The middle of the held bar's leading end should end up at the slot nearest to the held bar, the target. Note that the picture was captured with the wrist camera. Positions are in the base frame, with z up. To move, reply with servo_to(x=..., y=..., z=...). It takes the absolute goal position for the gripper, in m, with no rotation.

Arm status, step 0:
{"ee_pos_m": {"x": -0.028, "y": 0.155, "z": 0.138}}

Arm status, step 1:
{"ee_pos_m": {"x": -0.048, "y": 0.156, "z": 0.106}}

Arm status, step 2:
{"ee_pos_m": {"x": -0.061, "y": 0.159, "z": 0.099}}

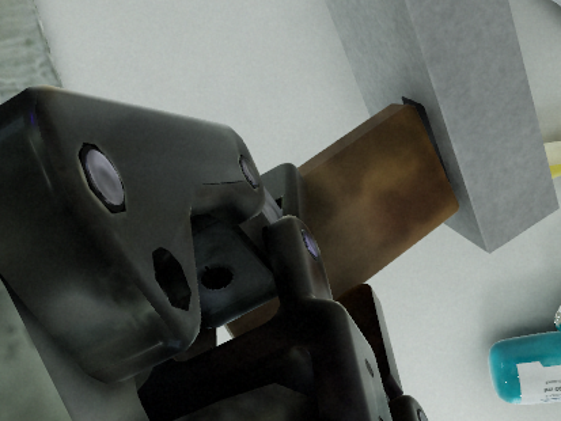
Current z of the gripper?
0.099
